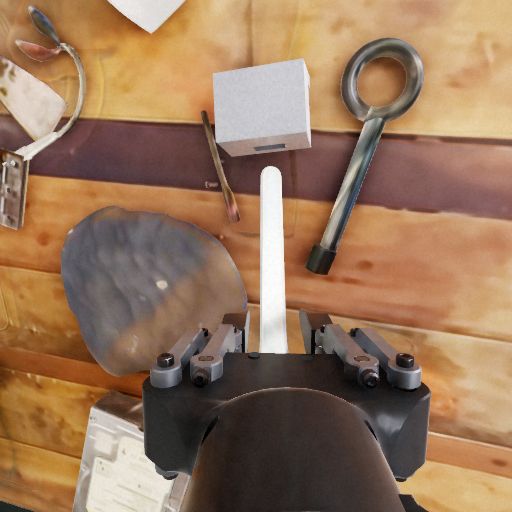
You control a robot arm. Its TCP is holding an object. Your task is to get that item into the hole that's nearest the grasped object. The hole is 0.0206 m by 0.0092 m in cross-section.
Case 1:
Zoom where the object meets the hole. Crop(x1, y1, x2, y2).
crop(190, 110, 350, 270)
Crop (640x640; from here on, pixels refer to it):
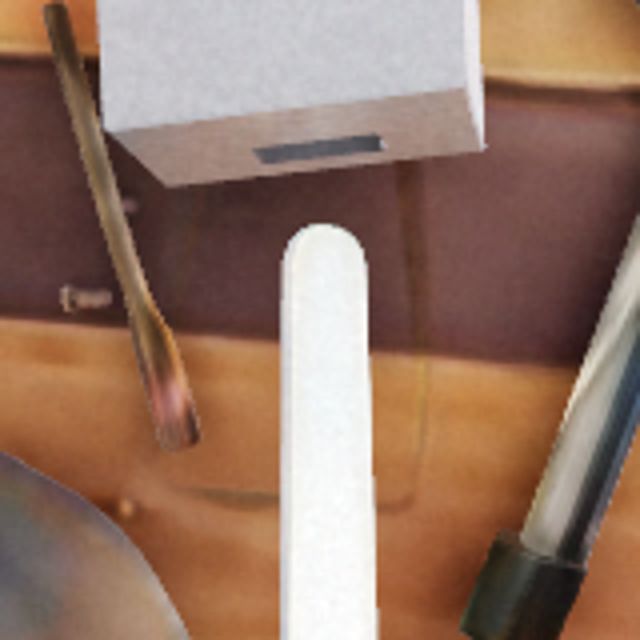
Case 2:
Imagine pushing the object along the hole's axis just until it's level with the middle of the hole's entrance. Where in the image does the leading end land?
[320, 150]
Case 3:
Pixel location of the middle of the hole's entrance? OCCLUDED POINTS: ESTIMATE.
[319, 149]
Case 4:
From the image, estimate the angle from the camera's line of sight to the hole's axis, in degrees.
73
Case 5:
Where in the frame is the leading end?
[323, 225]
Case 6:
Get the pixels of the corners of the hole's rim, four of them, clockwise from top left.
[250, 148], [379, 133], [387, 150], [263, 165]
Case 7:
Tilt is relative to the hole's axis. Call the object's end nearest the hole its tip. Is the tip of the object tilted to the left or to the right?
The tip is tilted to the right.
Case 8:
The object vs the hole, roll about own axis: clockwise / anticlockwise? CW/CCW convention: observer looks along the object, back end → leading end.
Clockwise
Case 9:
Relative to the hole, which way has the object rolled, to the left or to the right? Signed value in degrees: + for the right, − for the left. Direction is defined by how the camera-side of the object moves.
+39
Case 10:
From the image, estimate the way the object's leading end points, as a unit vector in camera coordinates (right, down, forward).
[-0.02, -1.00, 0.02]
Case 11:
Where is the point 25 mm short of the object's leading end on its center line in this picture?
[326, 381]
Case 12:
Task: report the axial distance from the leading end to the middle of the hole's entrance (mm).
12.2
